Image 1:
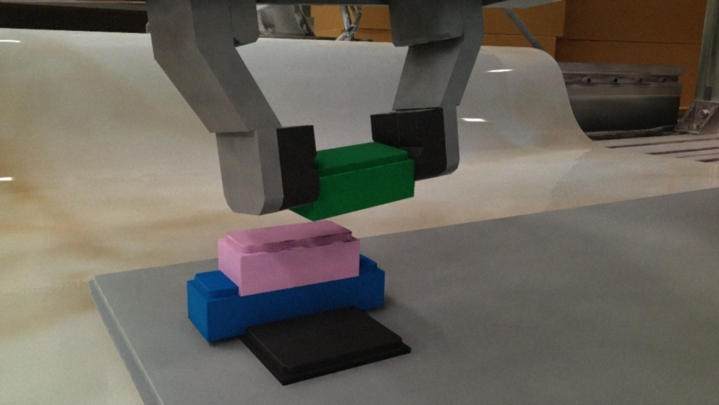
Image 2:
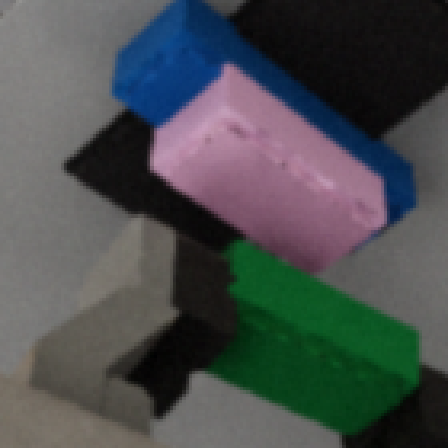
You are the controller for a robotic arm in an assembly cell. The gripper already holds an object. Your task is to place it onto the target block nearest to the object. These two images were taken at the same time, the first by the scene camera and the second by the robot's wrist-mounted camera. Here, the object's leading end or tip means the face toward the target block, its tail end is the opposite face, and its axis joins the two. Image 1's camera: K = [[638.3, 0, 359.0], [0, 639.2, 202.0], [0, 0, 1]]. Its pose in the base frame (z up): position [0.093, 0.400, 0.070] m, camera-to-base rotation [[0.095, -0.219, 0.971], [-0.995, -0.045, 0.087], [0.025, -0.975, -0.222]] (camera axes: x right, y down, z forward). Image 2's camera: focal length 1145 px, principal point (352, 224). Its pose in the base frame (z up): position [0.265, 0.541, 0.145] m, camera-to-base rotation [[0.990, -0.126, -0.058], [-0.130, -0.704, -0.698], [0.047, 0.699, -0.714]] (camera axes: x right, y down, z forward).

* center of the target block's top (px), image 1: (289, 231)
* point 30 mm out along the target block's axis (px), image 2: (271, 374)
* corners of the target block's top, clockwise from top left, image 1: (222, 232), (328, 219), (354, 231), (242, 246)
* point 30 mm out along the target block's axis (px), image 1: (289, 111)
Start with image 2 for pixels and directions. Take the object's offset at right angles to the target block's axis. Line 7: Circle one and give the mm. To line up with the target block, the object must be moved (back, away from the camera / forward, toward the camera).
Forward, toward the camera, 13.4 mm
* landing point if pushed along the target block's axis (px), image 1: (345, 232)
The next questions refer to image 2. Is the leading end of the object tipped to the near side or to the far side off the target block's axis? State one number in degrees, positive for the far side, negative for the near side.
-2
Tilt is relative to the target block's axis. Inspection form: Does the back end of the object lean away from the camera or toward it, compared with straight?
The back end leans 2° away from the camera.
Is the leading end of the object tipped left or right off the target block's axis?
right
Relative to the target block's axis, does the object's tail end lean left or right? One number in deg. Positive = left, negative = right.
5
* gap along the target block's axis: 8.6 mm
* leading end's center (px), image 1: (346, 199)
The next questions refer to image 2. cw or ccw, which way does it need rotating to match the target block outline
cw
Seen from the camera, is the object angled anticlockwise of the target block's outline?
Yes
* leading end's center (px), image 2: (300, 314)
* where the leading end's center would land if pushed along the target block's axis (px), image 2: (299, 271)
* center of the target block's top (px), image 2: (272, 206)
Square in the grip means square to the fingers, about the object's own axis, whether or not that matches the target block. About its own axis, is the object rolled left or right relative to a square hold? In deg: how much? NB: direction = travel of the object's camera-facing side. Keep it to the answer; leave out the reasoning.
left, 1 deg
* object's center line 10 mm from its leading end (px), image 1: (347, 160)
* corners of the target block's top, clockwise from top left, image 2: (158, 178), (226, 121), (379, 232), (311, 280)
